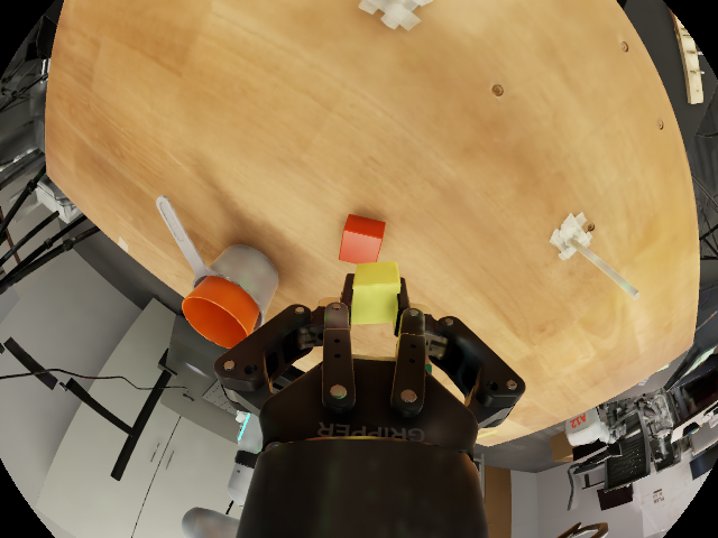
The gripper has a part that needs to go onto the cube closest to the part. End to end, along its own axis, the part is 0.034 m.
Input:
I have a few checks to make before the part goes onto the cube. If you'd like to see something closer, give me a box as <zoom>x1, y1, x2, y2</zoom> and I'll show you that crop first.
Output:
<zoom>320, 170, 490, 340</zoom>
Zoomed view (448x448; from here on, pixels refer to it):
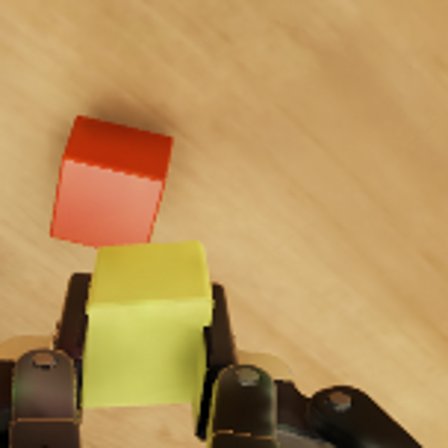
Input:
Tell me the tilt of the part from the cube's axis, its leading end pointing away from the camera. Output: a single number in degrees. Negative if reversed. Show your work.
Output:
Leading end at [144, 290]
30 mm back along its center line: [142, 347]
If it were straight, that would be at [129, 372]
The difference has a component of 23.7 px closer to the camera
At about 2.88 px/mm, that's 23.7 / 2.88 = 8.2 mm
Its rear end leans asin(8.2 / 30) = 16° that way, so its leading end points farther from the camera
So: 16
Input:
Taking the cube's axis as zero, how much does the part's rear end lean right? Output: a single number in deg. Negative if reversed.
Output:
3
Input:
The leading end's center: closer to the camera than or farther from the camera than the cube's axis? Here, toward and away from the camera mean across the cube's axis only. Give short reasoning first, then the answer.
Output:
Leading end at [144, 290], cube at [104, 210]
Gap along the axis ≈ 37.9 mm
Pushed straight on, it lands at [158, 210]
Its miss has a component of 12.6 px closer to the camera
Scale that way ≈ 2.6 px/mm
Offset = 12.6 / 2.6 = 4.8 mm
So: closer
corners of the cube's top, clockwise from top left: [60, 156], [166, 180], [145, 261], [48, 238]
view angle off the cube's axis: 36 degrees
